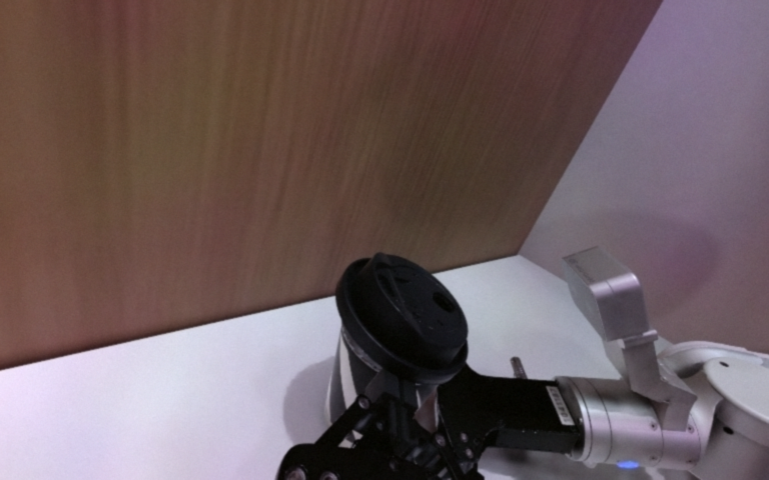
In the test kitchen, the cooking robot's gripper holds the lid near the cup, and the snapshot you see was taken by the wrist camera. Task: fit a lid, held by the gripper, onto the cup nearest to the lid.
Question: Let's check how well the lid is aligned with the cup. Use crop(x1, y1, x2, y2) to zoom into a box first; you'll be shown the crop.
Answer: crop(250, 130, 600, 480)
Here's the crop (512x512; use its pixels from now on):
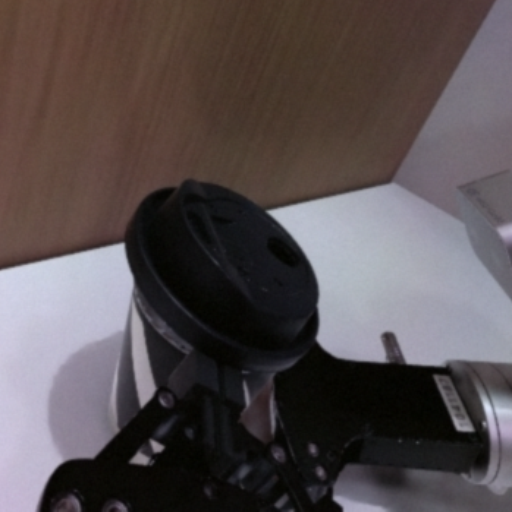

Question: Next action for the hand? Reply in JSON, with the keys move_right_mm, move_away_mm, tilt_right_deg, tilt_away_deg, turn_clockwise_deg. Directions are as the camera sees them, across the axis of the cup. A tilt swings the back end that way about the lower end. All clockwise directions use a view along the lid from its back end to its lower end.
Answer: {"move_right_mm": 3.8, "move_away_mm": 23.2, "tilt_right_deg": -12, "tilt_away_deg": 1, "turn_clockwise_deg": 0}

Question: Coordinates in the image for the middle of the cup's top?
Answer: (219, 293)

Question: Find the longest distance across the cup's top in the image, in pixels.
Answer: 183 px

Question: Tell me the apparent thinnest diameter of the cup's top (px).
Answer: 111 px

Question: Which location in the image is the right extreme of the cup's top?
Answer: (303, 336)

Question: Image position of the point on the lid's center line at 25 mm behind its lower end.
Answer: (253, 232)

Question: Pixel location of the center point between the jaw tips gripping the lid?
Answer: (205, 363)

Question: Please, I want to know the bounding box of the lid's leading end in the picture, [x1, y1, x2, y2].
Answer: [124, 199, 306, 373]

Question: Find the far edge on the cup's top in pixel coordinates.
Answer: (238, 252)

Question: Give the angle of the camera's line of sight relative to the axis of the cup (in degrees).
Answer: 54°

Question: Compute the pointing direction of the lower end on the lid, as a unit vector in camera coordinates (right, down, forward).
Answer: [-0.51, 0.76, 0.40]

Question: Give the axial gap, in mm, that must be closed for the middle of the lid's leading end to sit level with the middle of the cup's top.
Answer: 26.5 mm

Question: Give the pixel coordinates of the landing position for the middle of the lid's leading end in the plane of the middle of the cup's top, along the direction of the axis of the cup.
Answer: (199, 318)

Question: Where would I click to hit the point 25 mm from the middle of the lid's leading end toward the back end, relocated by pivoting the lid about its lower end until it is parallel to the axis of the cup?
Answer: (241, 225)
